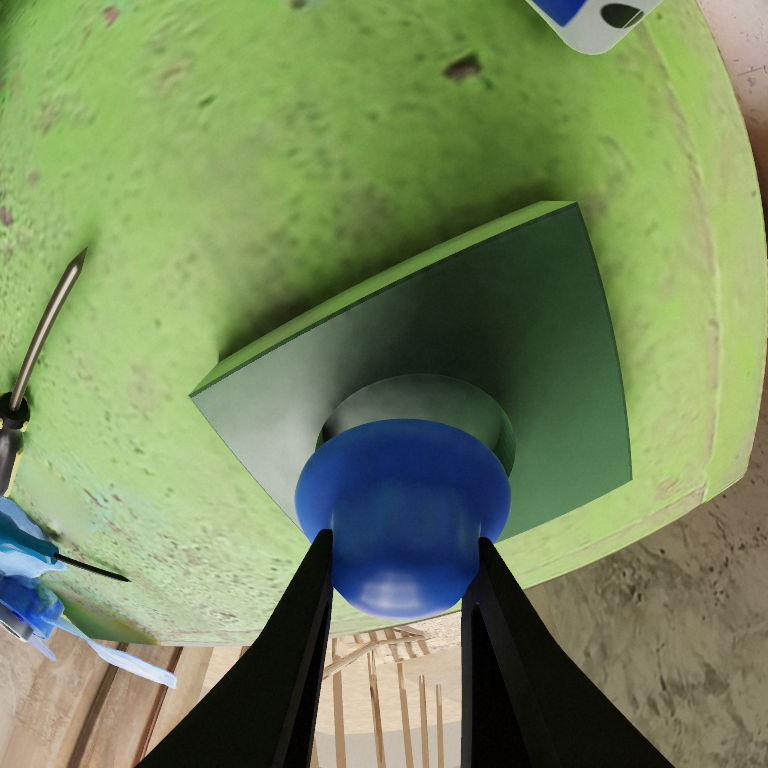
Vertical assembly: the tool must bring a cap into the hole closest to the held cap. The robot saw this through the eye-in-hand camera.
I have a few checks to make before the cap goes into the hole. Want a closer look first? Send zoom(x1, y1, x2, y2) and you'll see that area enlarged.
zoom(190, 160, 660, 630)
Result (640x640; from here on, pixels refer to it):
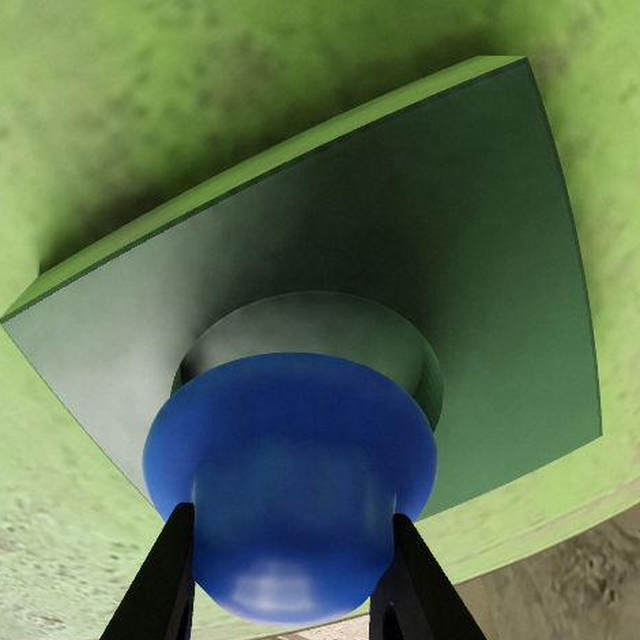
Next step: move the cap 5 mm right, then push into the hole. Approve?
Not yet. Swing the cap's back end 2 degrees right, pivoting on its leading end. Then make that move, and slide it straight in.
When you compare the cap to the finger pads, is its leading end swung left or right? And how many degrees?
right, 1 degree
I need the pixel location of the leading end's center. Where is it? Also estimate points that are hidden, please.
[290, 475]
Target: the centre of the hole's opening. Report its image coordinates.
[308, 417]
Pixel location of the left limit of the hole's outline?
[172, 428]
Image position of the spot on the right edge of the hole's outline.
[443, 400]
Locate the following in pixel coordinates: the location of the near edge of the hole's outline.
[298, 291]
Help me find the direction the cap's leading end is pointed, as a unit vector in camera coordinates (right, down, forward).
[0.04, -0.45, 0.89]
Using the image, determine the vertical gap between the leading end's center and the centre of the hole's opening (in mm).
16 mm
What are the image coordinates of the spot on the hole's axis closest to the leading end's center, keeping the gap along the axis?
[315, 470]
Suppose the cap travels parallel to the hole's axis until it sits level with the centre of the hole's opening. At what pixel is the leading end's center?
[286, 422]
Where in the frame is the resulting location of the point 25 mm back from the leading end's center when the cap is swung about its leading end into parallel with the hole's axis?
[297, 584]
